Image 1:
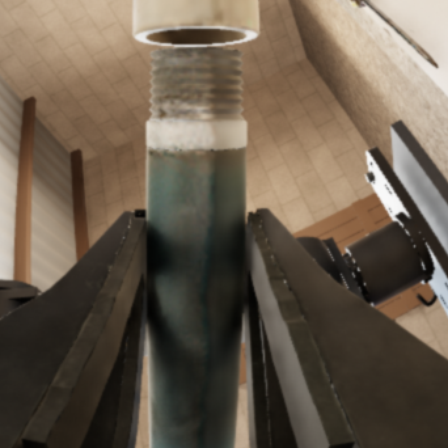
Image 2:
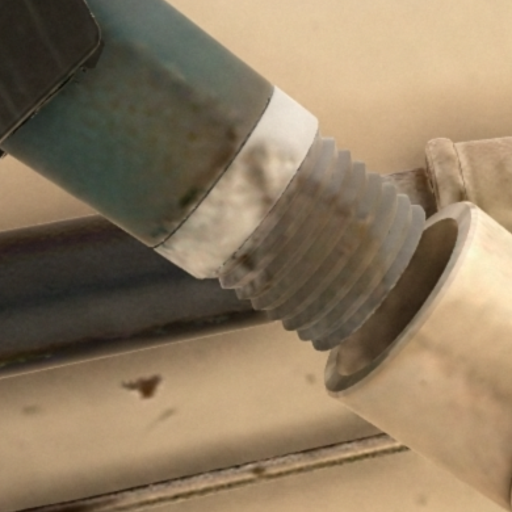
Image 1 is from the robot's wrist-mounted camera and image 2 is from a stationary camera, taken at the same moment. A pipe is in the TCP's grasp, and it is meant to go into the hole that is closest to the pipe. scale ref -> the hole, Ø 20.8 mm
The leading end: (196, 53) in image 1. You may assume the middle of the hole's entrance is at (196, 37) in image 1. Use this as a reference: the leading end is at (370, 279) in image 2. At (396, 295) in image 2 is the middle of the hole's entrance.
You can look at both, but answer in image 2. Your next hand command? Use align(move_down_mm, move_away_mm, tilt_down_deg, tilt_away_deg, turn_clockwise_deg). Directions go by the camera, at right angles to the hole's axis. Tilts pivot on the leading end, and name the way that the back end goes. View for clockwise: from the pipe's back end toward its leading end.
align(-0.2, 0.0, 0, 1, 0)
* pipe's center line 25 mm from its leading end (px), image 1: (196, 170)
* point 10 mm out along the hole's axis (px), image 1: (196, 83)
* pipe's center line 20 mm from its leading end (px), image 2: (211, 165)
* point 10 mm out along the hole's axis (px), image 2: (321, 241)
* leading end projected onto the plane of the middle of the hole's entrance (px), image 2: (394, 296)
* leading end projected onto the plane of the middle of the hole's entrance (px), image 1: (196, 37)
